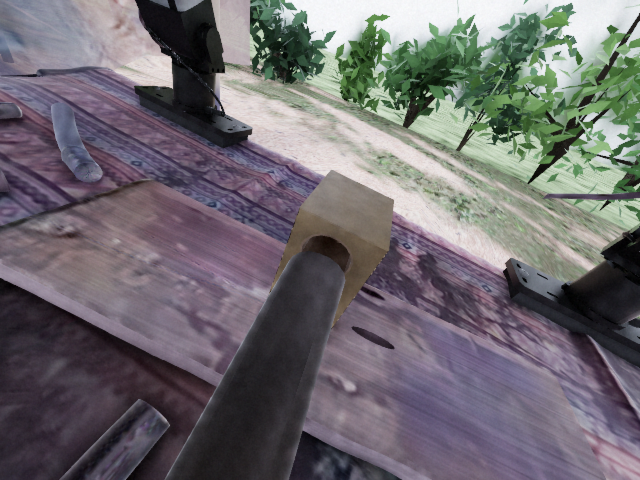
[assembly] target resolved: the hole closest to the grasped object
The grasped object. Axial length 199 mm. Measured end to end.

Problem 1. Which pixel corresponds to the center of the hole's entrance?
[325, 257]

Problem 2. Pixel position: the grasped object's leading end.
[315, 274]

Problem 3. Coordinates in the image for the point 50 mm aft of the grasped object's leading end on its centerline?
[251, 427]

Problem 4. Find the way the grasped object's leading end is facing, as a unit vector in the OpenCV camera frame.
[0.28, -0.60, 0.75]

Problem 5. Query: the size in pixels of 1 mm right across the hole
2.0

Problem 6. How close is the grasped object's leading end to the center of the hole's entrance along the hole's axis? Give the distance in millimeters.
24.2 mm

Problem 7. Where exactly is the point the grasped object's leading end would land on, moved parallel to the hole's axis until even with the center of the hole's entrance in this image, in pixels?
[331, 240]

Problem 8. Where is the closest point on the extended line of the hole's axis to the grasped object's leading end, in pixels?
[309, 291]

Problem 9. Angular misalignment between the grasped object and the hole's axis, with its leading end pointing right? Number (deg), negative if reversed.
-1.9

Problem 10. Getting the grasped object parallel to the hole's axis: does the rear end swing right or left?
Left

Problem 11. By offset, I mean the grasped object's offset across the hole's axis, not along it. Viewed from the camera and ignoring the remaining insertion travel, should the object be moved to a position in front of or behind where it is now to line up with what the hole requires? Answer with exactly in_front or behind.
behind

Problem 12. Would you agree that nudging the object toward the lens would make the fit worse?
Yes

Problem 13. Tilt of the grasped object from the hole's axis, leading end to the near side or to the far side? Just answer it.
Near side

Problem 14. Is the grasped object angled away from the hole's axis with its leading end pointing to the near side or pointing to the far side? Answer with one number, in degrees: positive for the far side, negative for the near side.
-4.6
